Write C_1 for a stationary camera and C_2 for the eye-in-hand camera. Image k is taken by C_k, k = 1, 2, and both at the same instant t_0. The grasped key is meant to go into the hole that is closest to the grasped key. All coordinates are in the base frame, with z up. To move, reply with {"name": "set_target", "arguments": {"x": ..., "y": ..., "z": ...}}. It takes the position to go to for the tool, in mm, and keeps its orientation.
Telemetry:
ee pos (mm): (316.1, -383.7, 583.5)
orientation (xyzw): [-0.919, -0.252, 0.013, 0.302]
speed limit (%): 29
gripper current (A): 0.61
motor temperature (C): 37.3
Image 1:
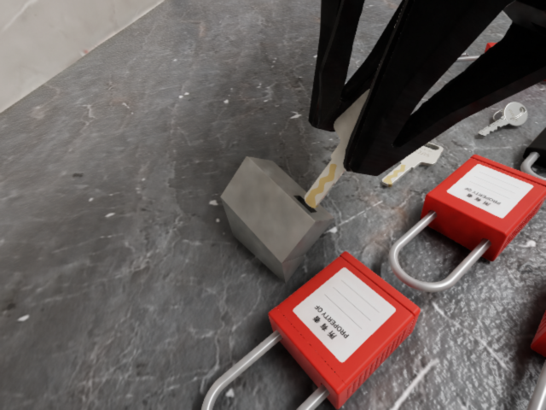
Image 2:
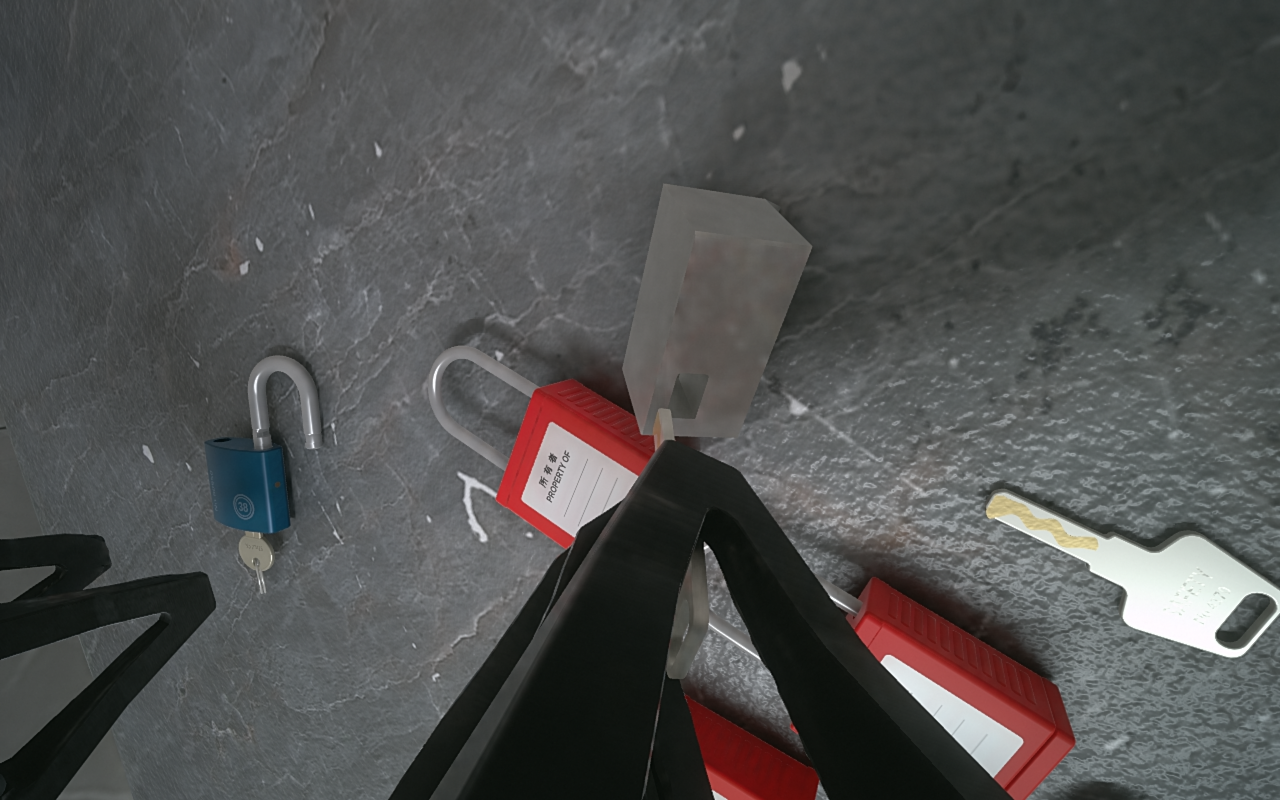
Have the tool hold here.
{"name": "set_target", "arguments": {"x": 316.1, "y": -383.7, "z": 583.5}}
